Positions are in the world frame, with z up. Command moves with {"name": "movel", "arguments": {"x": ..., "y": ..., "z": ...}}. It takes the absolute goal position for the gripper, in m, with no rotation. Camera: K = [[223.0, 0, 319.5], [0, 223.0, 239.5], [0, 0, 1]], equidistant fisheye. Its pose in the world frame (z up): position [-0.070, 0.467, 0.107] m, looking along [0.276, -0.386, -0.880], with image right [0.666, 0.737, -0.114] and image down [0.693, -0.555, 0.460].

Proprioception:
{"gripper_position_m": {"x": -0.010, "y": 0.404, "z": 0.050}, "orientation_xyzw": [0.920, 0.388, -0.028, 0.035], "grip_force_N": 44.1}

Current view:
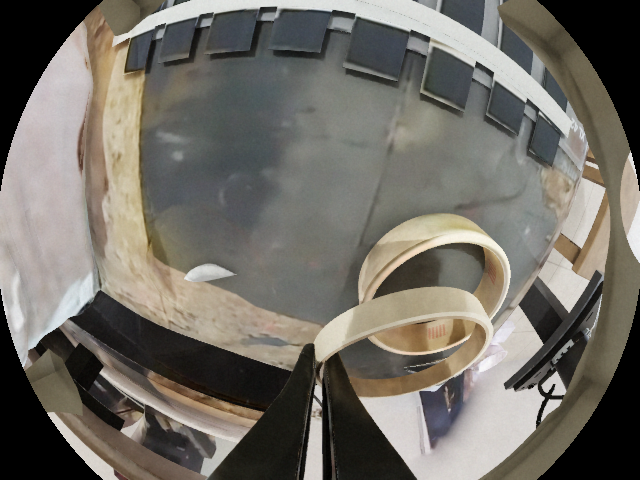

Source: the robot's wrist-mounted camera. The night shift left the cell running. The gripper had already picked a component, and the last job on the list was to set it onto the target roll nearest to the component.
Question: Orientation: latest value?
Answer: [0.920, 0.388, -0.028, 0.035]
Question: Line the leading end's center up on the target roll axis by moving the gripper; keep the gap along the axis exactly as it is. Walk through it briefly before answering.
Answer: Now at {"x": -0.010, "y": 0.404, "z": 0.050}
Move by {"x": 0.009, "y": 0.024, "z": 0.000}
x: -0.010 + 0.009 = -0.001
y: 0.404 + 0.024 = 0.428
z: 0.050 + 0.000 = 0.050
=> {"name": "movel", "arguments": {"x": -0.001, "y": 0.428, "z": 0.050}}
